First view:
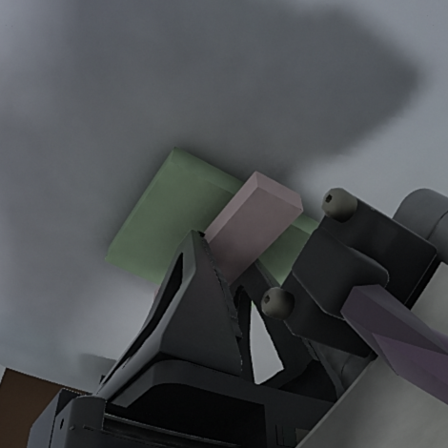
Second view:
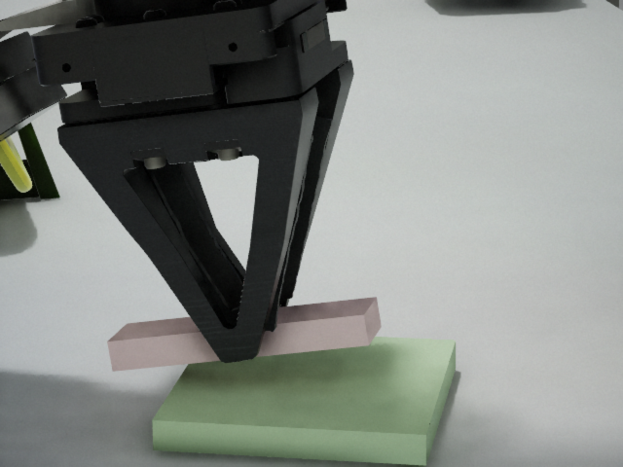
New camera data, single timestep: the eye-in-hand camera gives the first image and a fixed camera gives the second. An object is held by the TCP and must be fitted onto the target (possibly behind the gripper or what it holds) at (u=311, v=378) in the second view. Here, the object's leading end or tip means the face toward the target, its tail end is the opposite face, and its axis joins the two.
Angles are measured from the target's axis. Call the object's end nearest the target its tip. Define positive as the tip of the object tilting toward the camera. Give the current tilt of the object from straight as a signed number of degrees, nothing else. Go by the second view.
6

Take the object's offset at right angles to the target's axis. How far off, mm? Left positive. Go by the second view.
18.3 mm

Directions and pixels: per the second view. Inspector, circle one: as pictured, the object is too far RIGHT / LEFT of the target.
Left

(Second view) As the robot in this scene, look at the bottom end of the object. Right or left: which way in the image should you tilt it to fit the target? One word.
left
